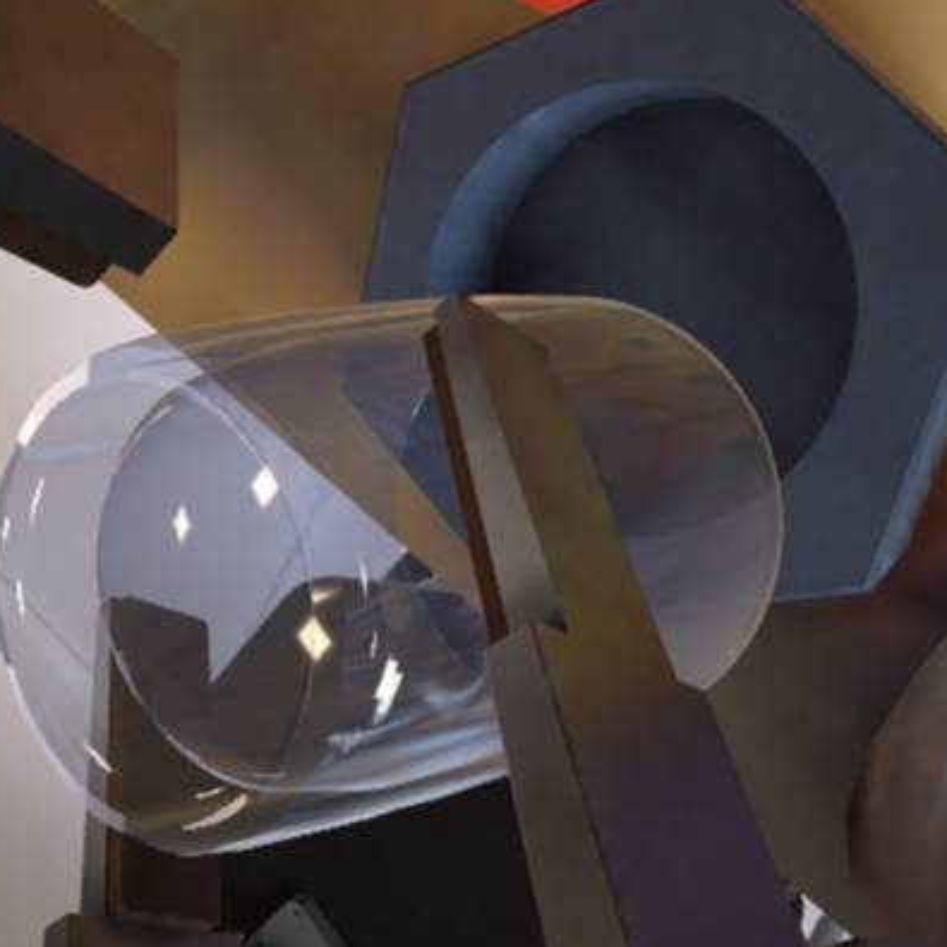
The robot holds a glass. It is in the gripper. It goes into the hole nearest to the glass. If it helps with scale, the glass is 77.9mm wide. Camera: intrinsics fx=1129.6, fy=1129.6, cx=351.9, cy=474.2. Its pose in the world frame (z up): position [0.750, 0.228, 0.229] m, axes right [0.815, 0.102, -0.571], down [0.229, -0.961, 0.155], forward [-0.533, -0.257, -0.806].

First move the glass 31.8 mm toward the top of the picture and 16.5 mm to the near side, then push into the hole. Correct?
Not yet. Tilt the glass's tail end 5° toward the bottom of the picture, pivoting on its leading end. Then make that move, and push it straight in.
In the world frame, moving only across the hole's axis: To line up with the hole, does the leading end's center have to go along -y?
no
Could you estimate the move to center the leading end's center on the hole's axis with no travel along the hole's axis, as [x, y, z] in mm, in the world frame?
[0.6, 35.8, 0.0]
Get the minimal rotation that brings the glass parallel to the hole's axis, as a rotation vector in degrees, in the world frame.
[5, 3, 0]
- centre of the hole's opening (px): (616, 316)
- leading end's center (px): (566, 513)
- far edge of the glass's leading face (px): (399, 551)
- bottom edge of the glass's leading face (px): (616, 722)
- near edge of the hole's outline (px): (848, 238)
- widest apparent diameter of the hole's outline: 458 px
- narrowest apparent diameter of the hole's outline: 431 px
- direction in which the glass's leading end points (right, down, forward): [0.60, -0.07, 0.80]
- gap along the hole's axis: 6.7 mm
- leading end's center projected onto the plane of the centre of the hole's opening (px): (581, 506)
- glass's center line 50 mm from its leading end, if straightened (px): (424, 575)
